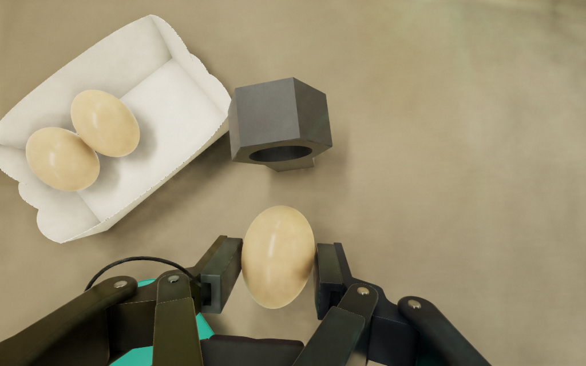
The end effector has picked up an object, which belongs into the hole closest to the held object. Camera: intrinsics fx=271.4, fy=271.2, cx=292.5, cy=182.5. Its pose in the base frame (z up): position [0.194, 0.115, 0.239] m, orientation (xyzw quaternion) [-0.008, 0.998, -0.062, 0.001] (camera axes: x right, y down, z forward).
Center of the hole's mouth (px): (280, 154)
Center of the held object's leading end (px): (285, 206)
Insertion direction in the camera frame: [-0.11, -0.99, 0.12]
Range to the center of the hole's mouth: 17.7 cm
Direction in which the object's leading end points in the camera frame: [0.15, -0.99, -0.02]
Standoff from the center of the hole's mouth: 33.9 mm
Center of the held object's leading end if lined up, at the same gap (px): (286, 206)
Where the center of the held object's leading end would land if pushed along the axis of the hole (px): (279, 149)

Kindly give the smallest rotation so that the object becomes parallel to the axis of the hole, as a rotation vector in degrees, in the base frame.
[8, 1, 15]

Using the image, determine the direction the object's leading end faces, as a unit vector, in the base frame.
[-0.14, -0.98, 0.15]

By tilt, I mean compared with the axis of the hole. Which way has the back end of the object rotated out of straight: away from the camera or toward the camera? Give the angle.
Away from the camera, 9°

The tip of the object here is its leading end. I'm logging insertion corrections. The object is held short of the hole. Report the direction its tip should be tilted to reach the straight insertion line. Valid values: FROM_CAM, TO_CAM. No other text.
FROM_CAM

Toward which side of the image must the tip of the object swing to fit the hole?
Left

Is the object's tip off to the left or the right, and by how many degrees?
The right, 15°

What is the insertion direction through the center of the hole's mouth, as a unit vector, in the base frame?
[0.13, -0.99, 0.00]

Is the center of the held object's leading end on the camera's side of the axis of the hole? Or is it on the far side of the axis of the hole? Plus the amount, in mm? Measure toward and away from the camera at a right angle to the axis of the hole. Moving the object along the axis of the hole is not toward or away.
Unclear from this view: probably between 23.0 mm to the camera's side and 11.0 mm to the camera's side. A closer look or another angle would help.
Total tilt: 17°
